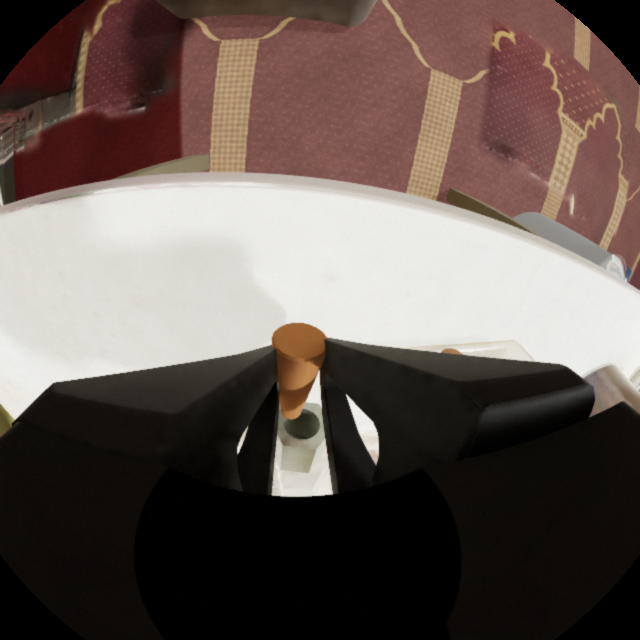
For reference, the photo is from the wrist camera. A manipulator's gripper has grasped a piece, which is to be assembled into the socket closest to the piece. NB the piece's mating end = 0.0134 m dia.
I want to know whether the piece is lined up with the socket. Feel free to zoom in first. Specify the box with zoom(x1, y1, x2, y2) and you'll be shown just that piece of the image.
zoom(190, 320, 370, 500)
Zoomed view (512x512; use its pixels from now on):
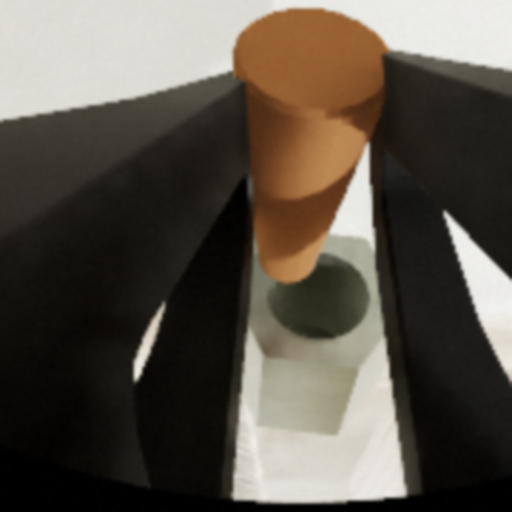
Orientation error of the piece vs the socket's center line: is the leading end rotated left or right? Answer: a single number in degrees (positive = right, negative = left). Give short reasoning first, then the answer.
Leading end at (286, 264)
30 mm back along its center line: (305, 120)
If it were straight, that would be at (304, 120)
The difference has a component of 1.0 px right
At about 8.86 px/mm, that's 1.0 / 8.86 = 0.1 mm
Its tail end leans asin(0.1 / 30) = 0° that way
Answer: 0
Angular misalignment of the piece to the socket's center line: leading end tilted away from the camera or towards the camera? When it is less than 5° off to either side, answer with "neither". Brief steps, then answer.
Leading end at (286, 264)
30 mm back along its center line: (305, 120)
If it were straight, that would be at (304, 120)
The difference has a component of 0.2 px away from the camera
At about 6.39 px/mm, that's 0.2 / 6.39 = 0.0 mm
Its tail end leans asin(0.0 / 30) = 0° that way
Answer: neither
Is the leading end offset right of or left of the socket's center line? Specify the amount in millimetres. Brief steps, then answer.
Leading end at (286, 264), socket at (318, 294)
Gap along the axis ≈ 6.3 mm
Pushed straight in, it lands at (283, 286)
Its miss has a component of 35.4 px left
Scale that way ≈ 6.81 px/mm
Offset = 35.4 / 6.81 = 5.2 mm
Answer: Left, 5.2 mm
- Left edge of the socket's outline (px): (266, 285)
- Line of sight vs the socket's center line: 31°
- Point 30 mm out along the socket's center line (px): (343, 165)
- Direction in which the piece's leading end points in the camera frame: [-0.15, 0.79, 0.60]
